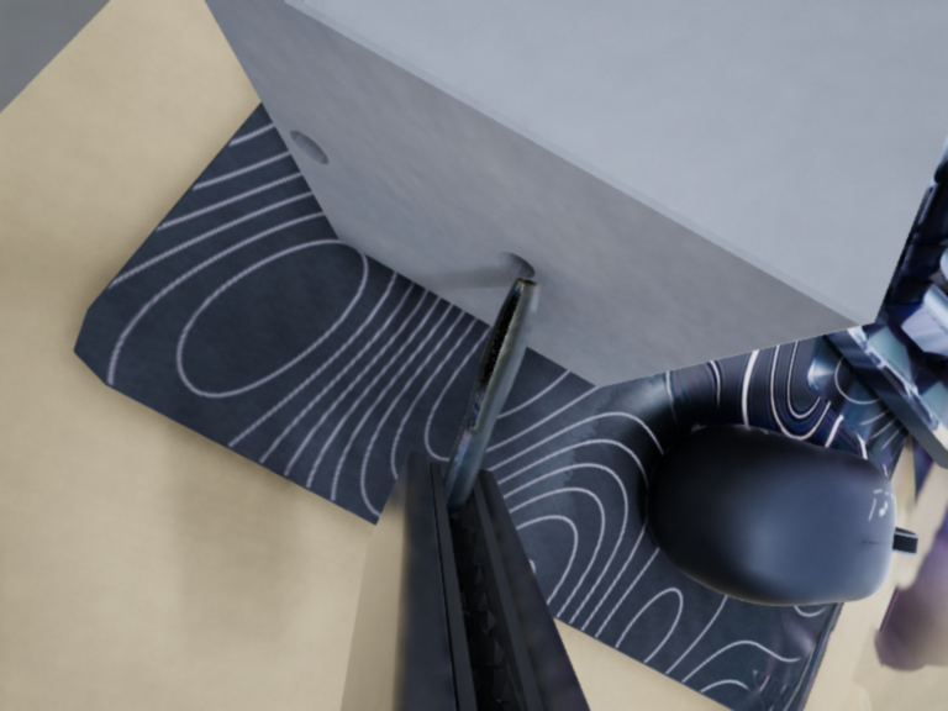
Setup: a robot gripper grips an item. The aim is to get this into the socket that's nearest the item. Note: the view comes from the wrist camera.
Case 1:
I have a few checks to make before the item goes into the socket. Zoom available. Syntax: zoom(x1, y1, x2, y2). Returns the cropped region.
zoom(390, 220, 640, 470)
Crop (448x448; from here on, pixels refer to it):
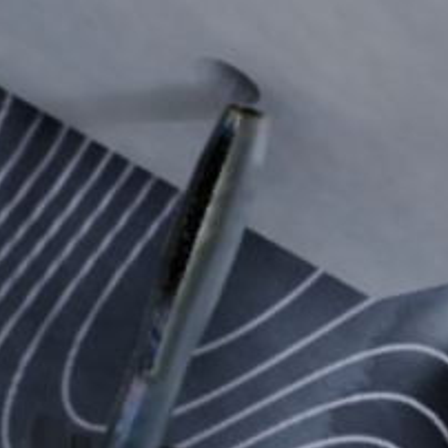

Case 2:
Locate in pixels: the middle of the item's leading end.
(249, 111)

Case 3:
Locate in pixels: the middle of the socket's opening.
(226, 81)

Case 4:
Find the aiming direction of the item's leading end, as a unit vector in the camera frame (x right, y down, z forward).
[0.34, -0.94, -0.06]

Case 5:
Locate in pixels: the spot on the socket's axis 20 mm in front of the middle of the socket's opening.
(129, 247)

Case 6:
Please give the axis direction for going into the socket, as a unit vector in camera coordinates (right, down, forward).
[0.49, -0.85, 0.17]

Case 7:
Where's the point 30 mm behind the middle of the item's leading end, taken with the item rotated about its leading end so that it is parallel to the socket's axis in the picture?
(99, 373)

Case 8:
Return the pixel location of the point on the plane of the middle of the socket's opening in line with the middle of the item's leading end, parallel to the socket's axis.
(258, 95)

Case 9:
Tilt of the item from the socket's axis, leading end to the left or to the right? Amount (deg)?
left, 10 degrees

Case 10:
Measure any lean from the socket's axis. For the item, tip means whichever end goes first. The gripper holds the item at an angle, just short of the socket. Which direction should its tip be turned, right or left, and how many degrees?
Right, 10 degrees

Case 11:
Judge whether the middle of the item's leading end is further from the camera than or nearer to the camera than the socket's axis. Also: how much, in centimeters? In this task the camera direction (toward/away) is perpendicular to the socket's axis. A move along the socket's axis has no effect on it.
nearer, 0.1 cm

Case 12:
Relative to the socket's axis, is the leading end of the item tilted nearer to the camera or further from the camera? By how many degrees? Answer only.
nearer, 14 degrees
